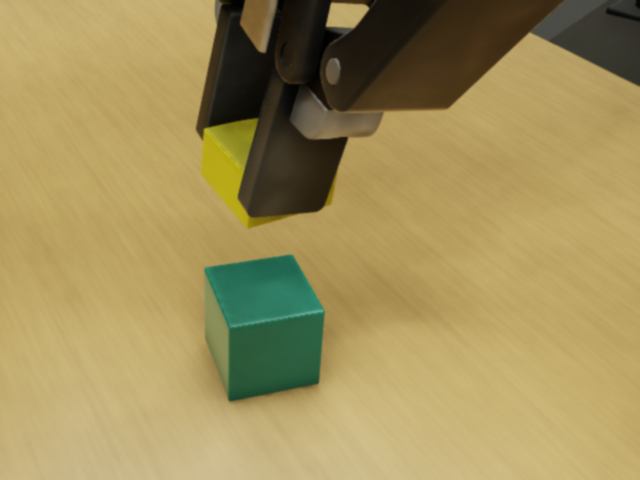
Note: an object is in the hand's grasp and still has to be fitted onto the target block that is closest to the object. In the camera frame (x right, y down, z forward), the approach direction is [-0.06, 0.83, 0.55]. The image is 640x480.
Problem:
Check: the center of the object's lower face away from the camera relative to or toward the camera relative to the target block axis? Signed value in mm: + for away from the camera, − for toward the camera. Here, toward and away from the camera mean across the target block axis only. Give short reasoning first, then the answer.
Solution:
Leading end at (265, 190), target block at (262, 288)
Gap along the axis ≈ 30.8 mm
Pushed straight on, it lands at (262, 283)
Its miss has a component of 4.7 px away from the camera
Scale that way ≈ 2.09 px/mm
Offset = 4.7 / 2.09 = 2.2 mm
Answer: 2.2
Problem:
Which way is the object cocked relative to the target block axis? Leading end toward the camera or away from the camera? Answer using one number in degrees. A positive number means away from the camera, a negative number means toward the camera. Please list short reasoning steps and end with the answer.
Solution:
If it were straight, the object would be seen about 60° from end-on
It's seen about 54° from end-on
Its back end leans 60 - 54 = 6° toward the camera, so its leading end points away from the camera
Answer: 6
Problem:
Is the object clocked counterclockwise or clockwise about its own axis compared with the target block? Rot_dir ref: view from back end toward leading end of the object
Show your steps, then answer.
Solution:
Across its leading end, its midline runs from (222, 201) to (306, 179)
Matched to the target block, that would run from (218, 194) to (311, 186)
So it's rolled about 14° counterclockwise
Answer: Counterclockwise
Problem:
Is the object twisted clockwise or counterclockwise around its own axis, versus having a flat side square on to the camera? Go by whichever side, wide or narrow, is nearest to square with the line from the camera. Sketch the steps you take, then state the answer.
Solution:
Across its leading end, its midline runs from (222, 201) to (306, 179)
Square to the camera, that would run from (217, 183) to (314, 196)
So it's rolled about 35° counterclockwise
Answer: Counterclockwise
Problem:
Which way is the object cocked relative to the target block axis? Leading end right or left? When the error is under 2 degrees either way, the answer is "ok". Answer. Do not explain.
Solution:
Left
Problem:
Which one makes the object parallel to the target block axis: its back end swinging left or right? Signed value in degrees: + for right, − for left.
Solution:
-4
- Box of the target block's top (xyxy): [202, 252, 326, 328]
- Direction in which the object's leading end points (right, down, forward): [-0.14, 0.77, 0.63]
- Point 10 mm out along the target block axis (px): (263, 259)
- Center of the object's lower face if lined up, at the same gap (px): (265, 194)
